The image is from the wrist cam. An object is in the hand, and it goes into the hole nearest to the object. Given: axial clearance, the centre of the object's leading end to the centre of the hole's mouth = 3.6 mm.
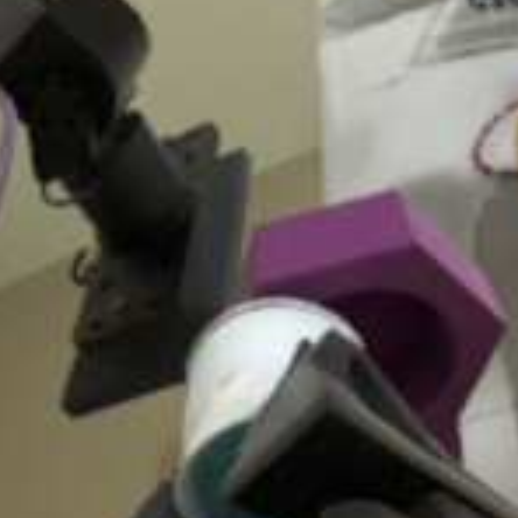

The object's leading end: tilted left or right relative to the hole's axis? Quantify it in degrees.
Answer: Right, 0.5°

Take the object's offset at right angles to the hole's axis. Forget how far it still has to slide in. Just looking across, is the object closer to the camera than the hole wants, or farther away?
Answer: closer

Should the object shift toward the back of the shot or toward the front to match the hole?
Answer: Toward the back

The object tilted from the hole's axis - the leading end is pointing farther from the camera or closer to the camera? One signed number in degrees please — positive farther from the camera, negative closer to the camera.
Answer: 6.2

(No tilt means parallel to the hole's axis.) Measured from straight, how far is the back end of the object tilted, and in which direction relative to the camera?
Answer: 6.2°, toward the camera
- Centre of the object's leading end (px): x=276, y=376
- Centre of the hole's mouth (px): x=365, y=365
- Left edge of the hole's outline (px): x=271, y=381
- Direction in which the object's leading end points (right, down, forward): [-0.03, -0.44, 0.90]
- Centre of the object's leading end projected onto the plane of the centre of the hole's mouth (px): x=276, y=367
